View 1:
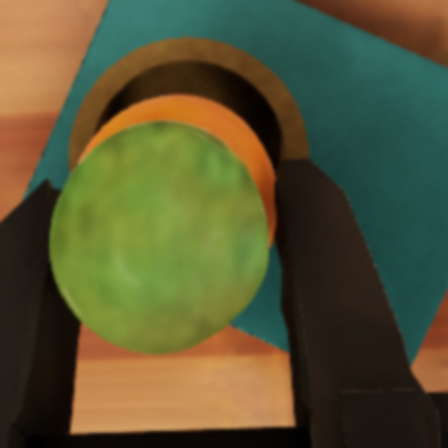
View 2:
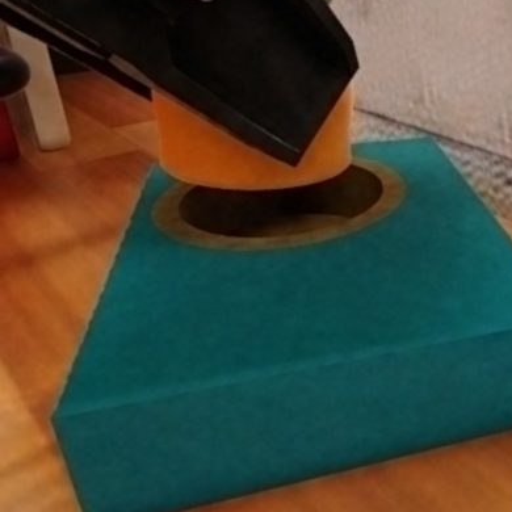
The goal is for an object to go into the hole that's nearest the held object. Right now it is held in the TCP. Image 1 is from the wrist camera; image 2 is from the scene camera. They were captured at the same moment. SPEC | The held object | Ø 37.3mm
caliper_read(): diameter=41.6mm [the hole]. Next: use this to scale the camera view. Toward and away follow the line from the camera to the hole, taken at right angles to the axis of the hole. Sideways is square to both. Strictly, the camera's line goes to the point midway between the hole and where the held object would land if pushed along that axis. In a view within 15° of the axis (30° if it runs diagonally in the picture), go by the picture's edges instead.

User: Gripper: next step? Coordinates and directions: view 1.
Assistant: Tilt the object's tail end 6° toward the bottom of the picture, pivoting on its leading end. Shift the object 3.9 mm toward the top of the picture. Then guide it straight in.
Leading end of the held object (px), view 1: [180, 186]
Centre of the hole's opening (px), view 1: [187, 157]
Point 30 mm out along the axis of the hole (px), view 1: [177, 198]
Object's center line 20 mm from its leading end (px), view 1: [172, 206]
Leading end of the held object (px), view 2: [260, 161]
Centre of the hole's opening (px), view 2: [285, 193]
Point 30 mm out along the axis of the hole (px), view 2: [267, 53]
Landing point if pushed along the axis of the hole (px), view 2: [265, 196]
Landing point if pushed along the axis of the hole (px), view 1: [183, 175]

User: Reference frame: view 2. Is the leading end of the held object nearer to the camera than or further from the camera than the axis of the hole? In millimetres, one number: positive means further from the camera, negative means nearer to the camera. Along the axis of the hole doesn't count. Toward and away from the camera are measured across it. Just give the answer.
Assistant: -0.6
